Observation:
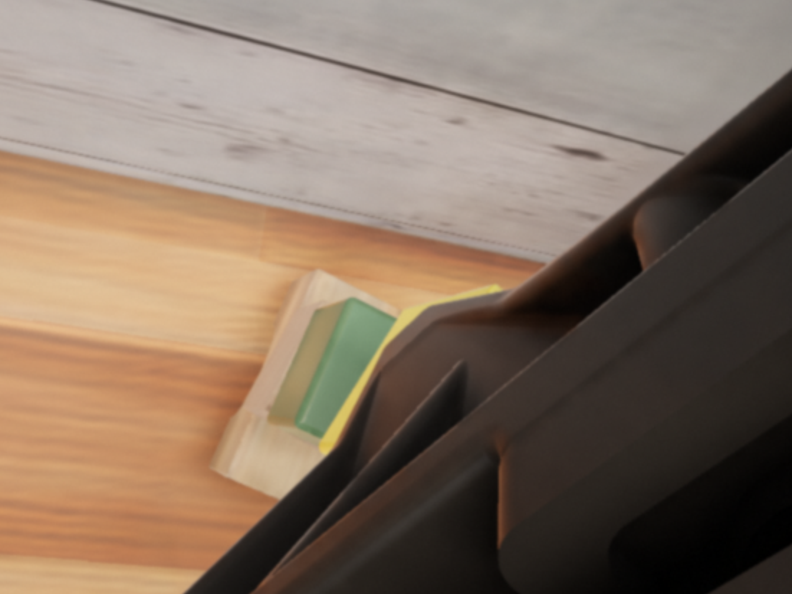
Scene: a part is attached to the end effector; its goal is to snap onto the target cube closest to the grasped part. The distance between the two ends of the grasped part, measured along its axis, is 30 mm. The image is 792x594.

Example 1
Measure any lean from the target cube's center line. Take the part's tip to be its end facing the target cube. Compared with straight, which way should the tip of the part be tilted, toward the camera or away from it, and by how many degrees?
Away from the camera, 6°
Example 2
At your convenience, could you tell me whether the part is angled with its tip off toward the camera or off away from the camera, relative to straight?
Toward
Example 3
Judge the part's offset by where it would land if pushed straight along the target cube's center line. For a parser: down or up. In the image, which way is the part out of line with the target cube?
down
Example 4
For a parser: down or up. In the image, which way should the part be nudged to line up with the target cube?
up
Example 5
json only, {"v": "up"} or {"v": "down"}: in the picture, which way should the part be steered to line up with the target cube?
{"v": "up"}
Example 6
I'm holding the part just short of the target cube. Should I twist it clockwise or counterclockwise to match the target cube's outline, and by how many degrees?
Counterclockwise, 12 degrees.
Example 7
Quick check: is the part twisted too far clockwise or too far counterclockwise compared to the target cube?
clockwise
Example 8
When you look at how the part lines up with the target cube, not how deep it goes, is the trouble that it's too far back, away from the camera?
No
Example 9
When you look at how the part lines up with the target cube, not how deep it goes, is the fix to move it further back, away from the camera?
Yes
